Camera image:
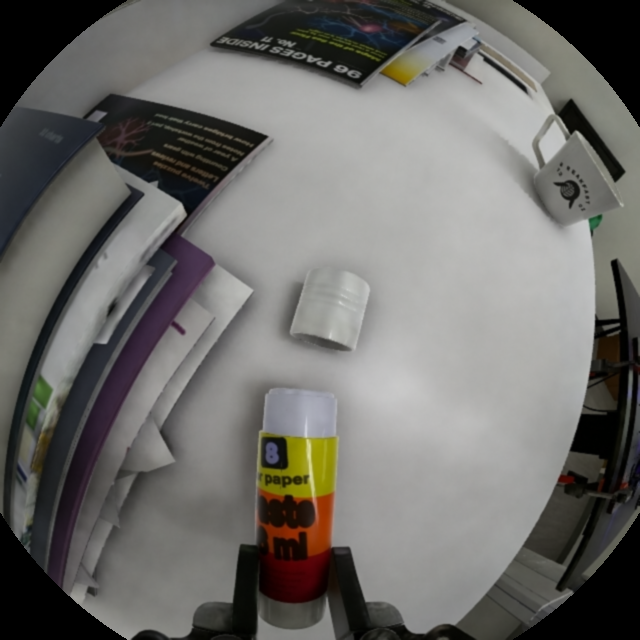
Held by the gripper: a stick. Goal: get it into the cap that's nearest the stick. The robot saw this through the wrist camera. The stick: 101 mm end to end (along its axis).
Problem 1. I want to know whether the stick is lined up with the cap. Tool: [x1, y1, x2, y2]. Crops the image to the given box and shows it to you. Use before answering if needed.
[90, 230, 470, 610]
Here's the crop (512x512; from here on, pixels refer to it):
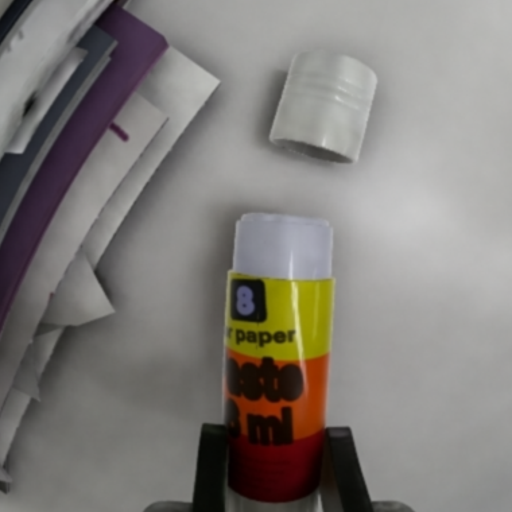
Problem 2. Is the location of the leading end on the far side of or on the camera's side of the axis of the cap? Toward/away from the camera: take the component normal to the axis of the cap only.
Camera's side
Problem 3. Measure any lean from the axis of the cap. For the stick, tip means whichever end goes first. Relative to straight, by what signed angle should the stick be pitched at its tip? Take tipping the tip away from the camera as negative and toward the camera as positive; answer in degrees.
+9°
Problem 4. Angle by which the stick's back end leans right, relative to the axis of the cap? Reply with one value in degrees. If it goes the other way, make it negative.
12
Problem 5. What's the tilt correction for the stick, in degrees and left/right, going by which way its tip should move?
12° right
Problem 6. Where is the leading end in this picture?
(285, 218)
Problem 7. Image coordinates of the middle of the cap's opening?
(312, 151)
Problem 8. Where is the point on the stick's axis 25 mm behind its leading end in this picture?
(279, 306)
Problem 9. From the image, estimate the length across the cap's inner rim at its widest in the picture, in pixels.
85
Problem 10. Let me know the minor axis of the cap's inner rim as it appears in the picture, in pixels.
12
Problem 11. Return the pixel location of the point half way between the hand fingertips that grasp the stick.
(273, 441)
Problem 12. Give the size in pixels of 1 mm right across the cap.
3.1
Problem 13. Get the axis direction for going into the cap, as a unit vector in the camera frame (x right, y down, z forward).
[0.27, -0.94, 0.22]
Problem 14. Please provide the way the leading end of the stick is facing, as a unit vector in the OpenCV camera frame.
[0.05, -0.93, 0.36]
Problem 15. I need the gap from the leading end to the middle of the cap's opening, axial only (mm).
22
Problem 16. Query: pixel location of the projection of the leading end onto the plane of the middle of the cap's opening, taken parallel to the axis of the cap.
(306, 144)
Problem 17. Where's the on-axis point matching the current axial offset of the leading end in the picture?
(293, 218)
